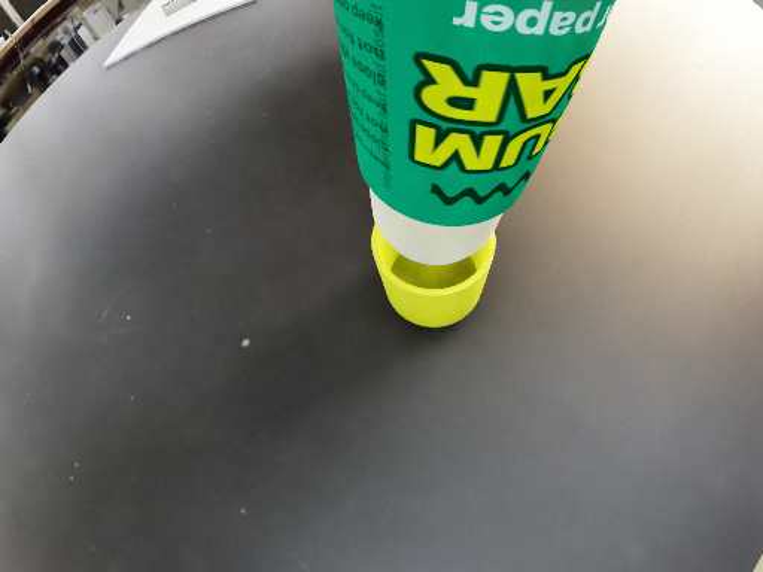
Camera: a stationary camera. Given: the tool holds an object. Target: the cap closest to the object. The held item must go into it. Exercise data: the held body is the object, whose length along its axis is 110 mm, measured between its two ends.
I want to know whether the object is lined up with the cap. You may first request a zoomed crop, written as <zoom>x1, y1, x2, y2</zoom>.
<zoom>190, 0, 660, 470</zoom>
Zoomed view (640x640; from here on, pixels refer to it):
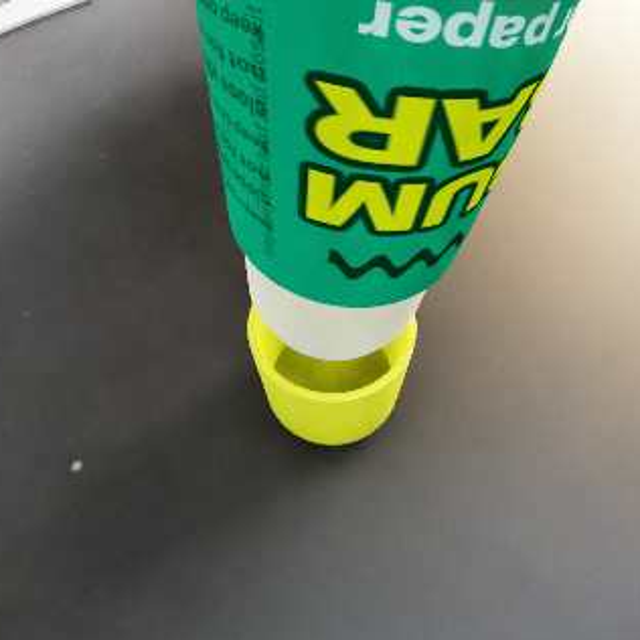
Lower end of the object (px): (332, 292)
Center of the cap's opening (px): (331, 321)
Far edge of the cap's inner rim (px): (330, 259)
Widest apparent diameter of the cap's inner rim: 151 px
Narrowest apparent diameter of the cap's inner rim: 131 px
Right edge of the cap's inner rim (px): (408, 322)
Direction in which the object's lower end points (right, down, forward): [0.04, 0.30, 0.95]
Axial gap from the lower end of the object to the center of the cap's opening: 9 mm
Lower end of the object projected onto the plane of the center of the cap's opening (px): (332, 318)
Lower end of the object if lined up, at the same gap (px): (331, 295)
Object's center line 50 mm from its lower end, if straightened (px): (319, 1)
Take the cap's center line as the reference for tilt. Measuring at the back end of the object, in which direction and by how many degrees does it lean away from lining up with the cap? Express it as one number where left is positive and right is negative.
-5°
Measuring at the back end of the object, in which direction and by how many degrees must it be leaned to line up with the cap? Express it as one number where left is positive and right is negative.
+5°
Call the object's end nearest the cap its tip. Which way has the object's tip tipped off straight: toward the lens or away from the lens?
Away from the lens, by 5°.
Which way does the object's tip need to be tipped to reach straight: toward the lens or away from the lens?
Toward the lens, by 5°.
